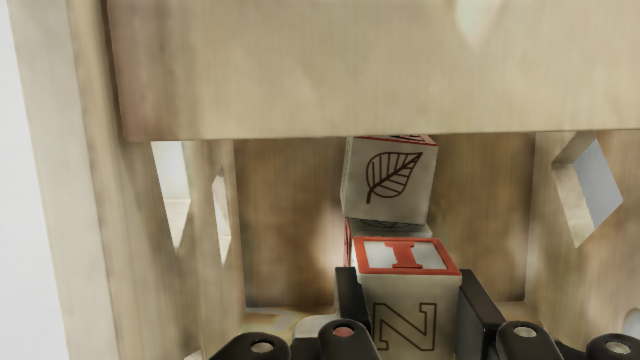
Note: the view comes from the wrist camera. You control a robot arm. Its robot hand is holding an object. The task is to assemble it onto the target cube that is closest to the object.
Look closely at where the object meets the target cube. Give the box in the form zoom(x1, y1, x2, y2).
zoom(290, 160, 480, 350)
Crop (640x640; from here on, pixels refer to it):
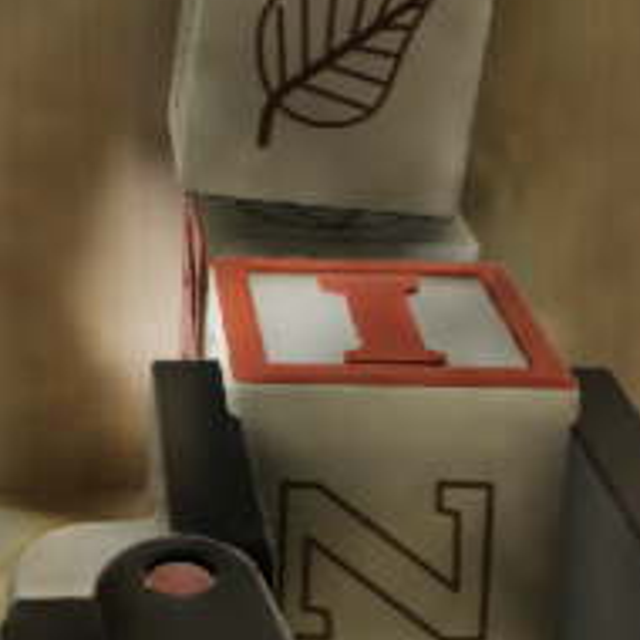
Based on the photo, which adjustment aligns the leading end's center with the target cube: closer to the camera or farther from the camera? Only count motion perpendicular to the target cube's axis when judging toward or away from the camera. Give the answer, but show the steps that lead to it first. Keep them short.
Leading end at x=348, y=400, target cube at x=335, y=372
Gap along the axis ≈ 14.6 mm
Pushed straight on, it lands at x=330, y=343
Its miss has a component of 29.8 px closer to the camera
Scale that way ≈ 8.47 px/mm
Offset = 29.8 / 8.47 = 3.5 mm
Answer: farther
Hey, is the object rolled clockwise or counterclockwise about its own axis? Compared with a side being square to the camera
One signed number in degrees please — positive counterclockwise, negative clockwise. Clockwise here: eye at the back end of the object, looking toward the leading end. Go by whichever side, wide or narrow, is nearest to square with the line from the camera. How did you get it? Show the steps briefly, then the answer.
Across its leading end, its midline runs from x=202, y=397 to x=493, y=403
Square to the camera, that would run from x=209, y=443 to x=489, y=356
So it's rolled about 20° clockwise
Answer: -20
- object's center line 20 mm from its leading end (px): x=379, y=494
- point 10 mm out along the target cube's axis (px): x=347, y=412
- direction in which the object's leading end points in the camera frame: [-0.01, -0.25, 0.97]
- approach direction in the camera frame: [0.00, -0.25, 0.97]
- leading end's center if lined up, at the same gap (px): x=353, y=432
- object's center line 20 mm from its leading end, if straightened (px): x=377, y=494
